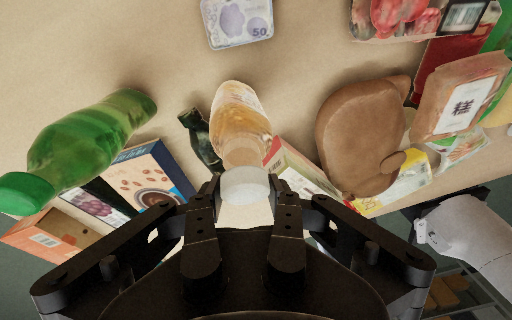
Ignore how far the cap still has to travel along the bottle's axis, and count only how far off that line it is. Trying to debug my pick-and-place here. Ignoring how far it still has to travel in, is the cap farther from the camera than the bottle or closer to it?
Farther

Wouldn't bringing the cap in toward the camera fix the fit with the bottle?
Yes

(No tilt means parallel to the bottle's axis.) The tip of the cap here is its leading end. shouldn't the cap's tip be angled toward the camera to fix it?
no

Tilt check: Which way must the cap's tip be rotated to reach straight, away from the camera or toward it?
The tip must be rotated 21° away from the camera.
